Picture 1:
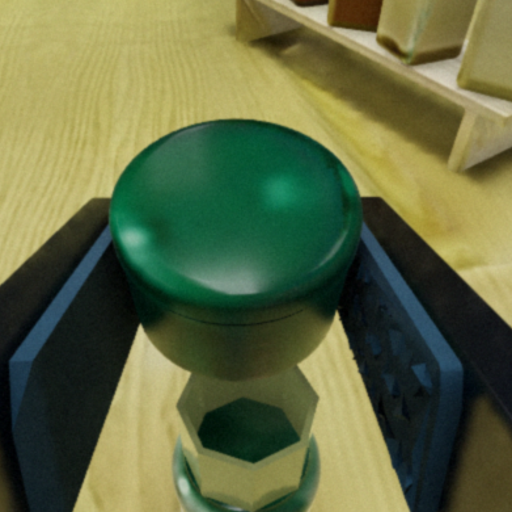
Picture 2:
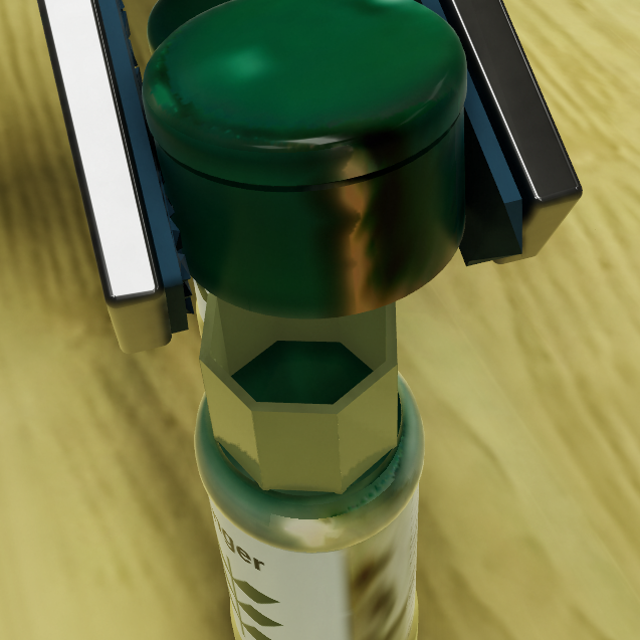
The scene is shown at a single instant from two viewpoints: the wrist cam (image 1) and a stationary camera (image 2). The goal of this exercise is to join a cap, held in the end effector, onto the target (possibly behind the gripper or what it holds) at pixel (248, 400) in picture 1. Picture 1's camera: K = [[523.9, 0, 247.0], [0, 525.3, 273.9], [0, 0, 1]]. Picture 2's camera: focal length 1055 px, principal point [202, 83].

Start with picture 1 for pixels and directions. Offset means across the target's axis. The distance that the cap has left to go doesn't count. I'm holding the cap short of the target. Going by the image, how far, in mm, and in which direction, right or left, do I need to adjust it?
2.4 mm, right
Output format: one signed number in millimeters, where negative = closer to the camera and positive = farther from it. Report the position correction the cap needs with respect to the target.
-5.3
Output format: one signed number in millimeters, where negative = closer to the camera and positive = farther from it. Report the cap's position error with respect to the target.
5.3
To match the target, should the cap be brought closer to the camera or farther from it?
Closer
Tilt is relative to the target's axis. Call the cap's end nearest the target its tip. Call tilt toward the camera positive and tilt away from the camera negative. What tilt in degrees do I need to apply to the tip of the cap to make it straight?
+9°
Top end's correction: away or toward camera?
away
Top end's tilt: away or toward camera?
toward
